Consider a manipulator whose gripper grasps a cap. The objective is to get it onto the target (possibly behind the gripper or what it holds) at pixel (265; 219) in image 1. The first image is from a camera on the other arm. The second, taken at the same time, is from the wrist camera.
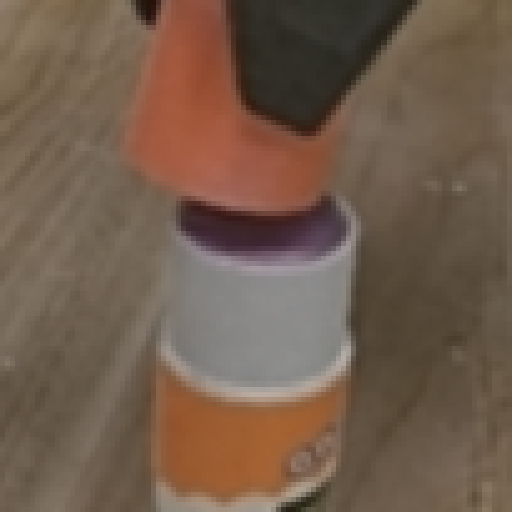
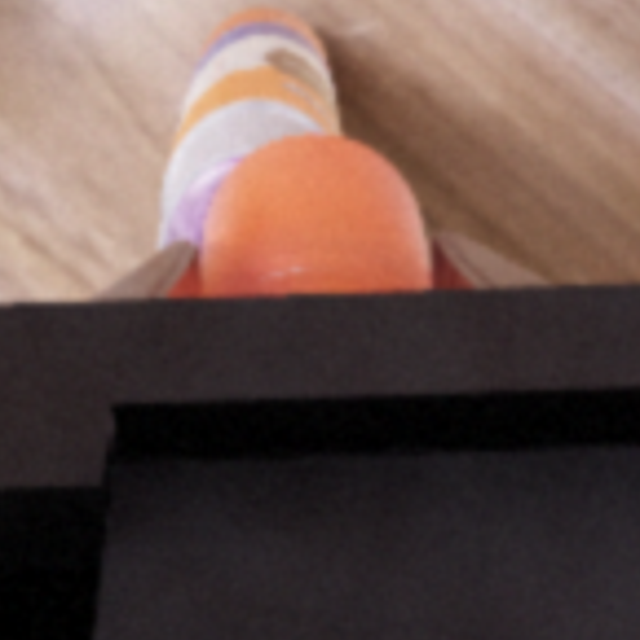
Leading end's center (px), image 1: (223, 167)
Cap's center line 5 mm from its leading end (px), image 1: (233, 133)
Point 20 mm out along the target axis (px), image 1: (275, 79)
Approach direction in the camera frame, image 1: [0.00, 0.94, 0.34]
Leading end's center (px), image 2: (313, 242)
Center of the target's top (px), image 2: (254, 253)
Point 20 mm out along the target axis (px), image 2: (251, 320)
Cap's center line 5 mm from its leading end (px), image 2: (314, 268)
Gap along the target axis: 5 mm
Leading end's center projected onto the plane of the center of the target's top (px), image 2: (311, 229)
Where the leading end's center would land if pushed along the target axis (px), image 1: (221, 198)
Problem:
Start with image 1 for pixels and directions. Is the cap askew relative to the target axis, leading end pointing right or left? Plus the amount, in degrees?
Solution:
11 degrees left
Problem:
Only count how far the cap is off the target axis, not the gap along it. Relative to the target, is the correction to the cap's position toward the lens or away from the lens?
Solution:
Toward the lens
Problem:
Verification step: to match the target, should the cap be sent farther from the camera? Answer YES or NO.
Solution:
NO
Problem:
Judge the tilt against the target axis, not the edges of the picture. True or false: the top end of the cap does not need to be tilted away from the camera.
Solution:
True
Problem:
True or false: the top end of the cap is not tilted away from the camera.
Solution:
False
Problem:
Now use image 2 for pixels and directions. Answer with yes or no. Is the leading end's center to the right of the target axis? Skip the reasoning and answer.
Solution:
Yes
